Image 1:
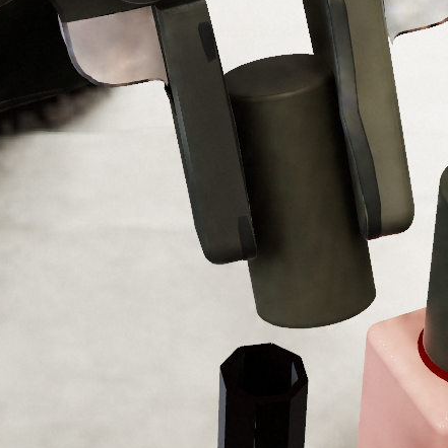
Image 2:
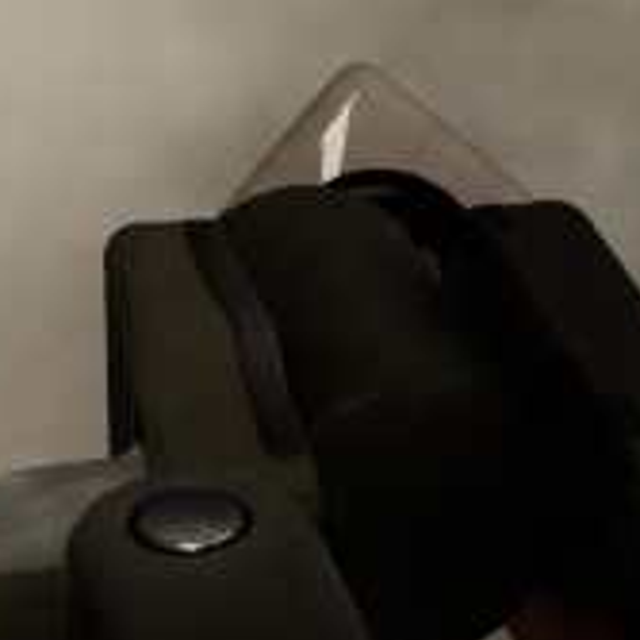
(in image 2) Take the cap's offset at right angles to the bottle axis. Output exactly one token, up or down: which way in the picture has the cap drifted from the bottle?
down
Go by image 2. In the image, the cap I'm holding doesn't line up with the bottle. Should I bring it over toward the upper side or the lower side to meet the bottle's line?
upper
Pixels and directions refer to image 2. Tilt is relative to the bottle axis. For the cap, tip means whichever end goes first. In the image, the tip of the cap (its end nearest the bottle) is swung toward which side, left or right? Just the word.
left
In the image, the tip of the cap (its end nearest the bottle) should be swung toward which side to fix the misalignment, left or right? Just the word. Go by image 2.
right
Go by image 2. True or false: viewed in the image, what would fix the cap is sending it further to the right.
True
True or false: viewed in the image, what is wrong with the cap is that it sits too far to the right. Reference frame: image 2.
False
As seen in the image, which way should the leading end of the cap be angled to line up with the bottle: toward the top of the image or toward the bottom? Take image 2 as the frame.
bottom
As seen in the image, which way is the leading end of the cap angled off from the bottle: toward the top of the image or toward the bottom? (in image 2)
top
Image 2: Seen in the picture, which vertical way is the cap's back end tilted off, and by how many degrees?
Down, 20°
